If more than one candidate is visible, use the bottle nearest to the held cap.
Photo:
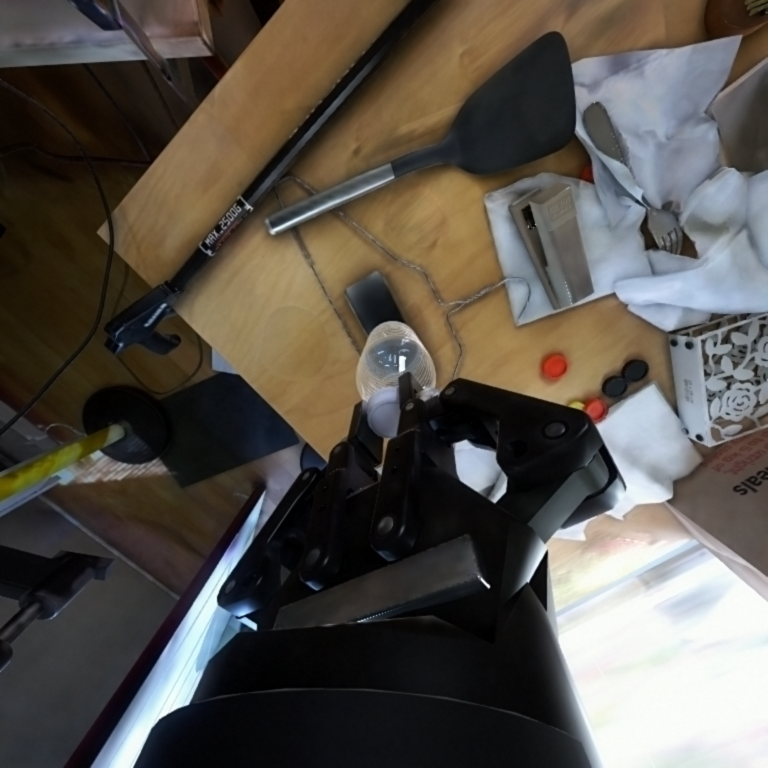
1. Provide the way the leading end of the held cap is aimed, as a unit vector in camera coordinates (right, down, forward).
[-0.01, -0.50, 0.86]
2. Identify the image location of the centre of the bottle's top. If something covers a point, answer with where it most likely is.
(397, 392)
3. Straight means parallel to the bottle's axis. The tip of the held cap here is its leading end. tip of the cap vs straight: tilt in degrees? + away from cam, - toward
-13.5°
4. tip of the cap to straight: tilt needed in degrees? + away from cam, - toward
+13.5°
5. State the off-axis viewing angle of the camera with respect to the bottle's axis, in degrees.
18.7
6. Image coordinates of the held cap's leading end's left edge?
(366, 409)
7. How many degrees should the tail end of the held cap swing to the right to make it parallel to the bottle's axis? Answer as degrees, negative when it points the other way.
-0.5
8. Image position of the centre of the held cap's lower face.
(391, 407)
